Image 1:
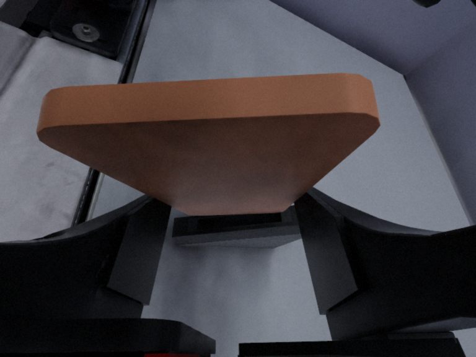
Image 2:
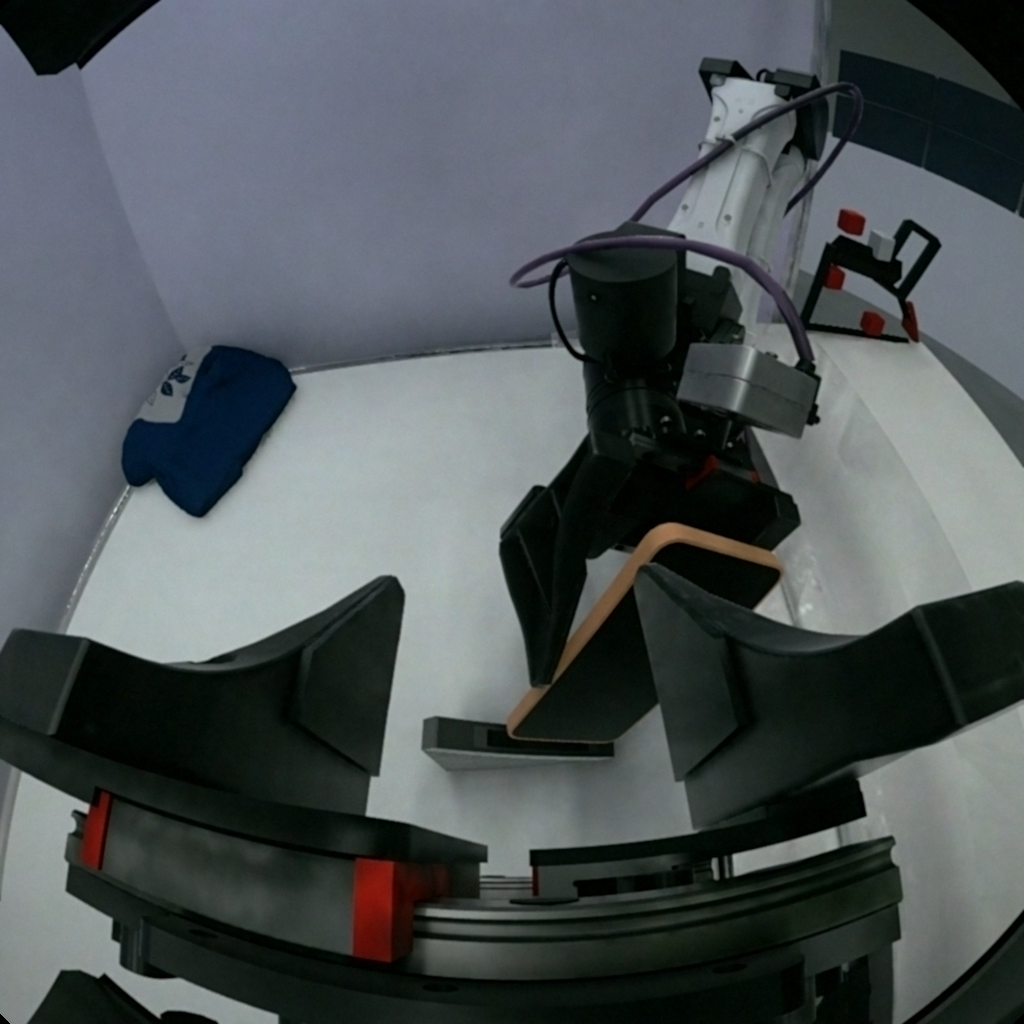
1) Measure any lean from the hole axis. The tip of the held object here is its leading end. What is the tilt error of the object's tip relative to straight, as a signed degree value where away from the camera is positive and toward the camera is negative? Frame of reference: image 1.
+21°

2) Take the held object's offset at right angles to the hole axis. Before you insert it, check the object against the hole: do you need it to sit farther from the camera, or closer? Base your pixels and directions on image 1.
Farther

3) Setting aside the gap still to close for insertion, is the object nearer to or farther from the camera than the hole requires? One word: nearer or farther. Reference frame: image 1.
nearer

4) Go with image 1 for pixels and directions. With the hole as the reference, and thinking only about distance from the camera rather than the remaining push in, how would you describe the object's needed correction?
Further from the camera

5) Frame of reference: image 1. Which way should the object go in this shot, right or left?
It should go left.

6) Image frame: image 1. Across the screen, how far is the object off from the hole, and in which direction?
1.7 mm to the right

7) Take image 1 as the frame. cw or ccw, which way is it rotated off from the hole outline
cw
